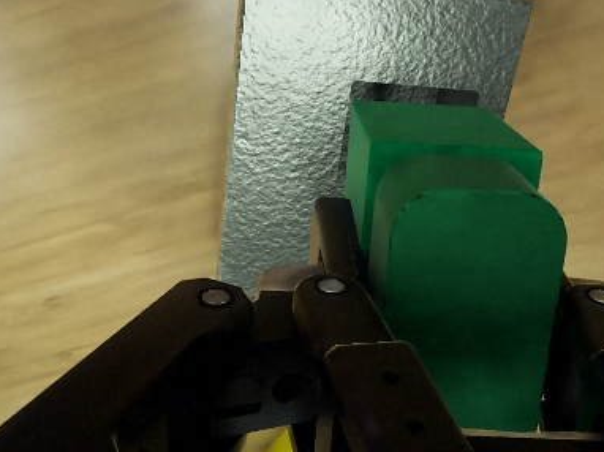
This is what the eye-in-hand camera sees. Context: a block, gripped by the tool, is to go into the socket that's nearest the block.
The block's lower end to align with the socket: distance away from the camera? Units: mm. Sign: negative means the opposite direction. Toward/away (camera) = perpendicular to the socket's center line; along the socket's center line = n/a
4.5

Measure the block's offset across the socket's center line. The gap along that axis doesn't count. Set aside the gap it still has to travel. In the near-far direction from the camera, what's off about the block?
It's too near the camera.

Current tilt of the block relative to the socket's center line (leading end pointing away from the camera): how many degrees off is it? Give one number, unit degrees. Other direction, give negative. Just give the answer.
12

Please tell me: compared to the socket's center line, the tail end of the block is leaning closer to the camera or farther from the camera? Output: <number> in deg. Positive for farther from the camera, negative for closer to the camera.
-12

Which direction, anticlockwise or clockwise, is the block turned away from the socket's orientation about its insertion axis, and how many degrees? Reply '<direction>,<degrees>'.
anticlockwise,3

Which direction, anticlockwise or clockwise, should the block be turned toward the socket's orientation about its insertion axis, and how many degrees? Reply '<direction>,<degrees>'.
clockwise,3

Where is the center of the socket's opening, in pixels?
(394, 198)

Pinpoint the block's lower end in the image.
(407, 234)

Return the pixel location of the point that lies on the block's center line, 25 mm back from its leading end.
(426, 279)

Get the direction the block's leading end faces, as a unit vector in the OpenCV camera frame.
[-0.02, -0.26, 0.97]

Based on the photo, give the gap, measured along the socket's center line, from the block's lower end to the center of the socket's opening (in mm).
24.4

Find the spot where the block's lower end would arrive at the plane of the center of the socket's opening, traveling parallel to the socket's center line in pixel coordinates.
(389, 184)
